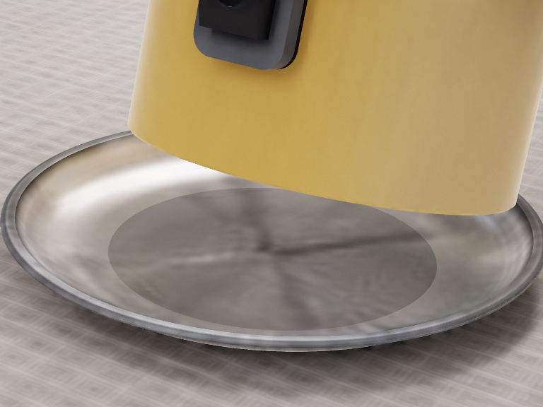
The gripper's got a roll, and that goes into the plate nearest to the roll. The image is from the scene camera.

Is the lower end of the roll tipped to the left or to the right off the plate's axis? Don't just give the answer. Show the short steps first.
Lower end at (321, 161)
30 mm back along its center line: (345, 42)
If it were straight, that would be at (328, 45)
The difference has a component of 17.1 px to the right
At about 4.14 px/mm, that's 17.1 / 4.14 = 4.1 mm
Its upper end leans asin(4.1 / 30) = 8° that way, so its lower end points to the left
Answer: Left
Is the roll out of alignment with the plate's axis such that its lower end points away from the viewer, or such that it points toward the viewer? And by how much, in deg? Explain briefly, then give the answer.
If it were straight, the roll would be seen about 68° from end-on
It's seen about 81° from end-on
Its upper end leans 81 - 68 = 13° away from the viewer, so its lower end points toward the viewer
Answer: Toward, 13 deg
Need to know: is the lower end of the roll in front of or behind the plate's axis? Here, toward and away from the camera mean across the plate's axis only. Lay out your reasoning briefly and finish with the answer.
Lower end at (321, 161), plate at (275, 211)
Gap along the axis ≈ 17.5 mm
Pushed straight in, it lands at (316, 225)
Its miss has a component of 11.5 px toward the viewer
Scale that way ≈ 1.59 px/mm
Offset = 11.5 / 1.59 = 7.2 mm
Answer: In front
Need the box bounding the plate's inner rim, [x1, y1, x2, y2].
[16, 122, 533, 335]
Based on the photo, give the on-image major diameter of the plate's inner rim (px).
518 px
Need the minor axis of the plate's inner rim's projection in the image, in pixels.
210 px
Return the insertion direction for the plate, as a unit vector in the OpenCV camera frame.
[-0.05, 0.92, 0.40]
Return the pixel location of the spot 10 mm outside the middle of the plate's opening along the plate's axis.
(277, 175)
